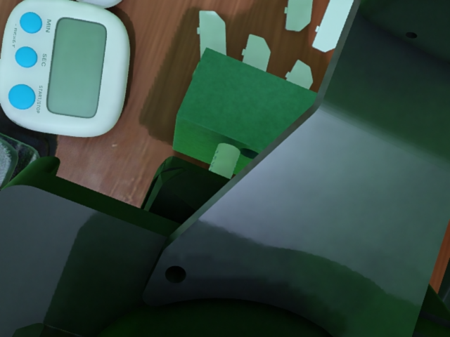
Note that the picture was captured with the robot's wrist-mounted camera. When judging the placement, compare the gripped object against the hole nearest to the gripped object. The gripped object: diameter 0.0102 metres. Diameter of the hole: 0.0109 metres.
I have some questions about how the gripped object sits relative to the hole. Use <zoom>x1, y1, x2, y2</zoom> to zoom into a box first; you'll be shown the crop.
<zoom>180, 100, 300, 220</zoom>
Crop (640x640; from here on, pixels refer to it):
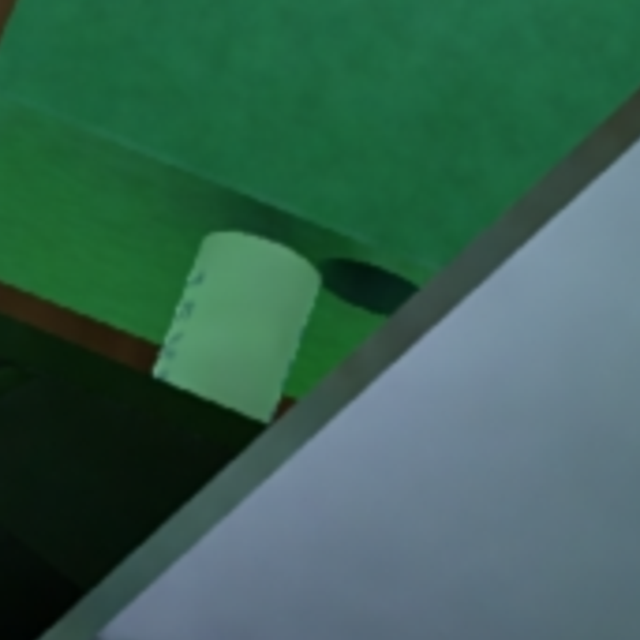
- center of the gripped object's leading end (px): [263, 256]
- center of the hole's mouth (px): [373, 289]
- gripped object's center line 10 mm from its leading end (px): [223, 365]
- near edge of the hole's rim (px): [382, 268]
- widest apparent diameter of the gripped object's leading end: 125 px
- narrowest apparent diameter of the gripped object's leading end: 44 px
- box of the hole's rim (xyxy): [312, 258, 434, 319]
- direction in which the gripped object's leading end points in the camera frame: [0.33, -0.89, 0.31]
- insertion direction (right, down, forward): [0.34, -0.89, 0.30]
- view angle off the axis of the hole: 69.4°
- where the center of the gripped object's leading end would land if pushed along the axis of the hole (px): [274, 228]
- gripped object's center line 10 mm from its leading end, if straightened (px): [222, 364]
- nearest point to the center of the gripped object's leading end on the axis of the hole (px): [362, 317]
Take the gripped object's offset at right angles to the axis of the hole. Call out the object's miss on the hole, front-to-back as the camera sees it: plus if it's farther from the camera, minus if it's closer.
-5.3 mm
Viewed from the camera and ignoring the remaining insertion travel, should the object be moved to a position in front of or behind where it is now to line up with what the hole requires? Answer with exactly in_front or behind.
behind
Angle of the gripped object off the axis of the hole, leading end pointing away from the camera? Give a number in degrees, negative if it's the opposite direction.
0.2
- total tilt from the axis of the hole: 0.8°
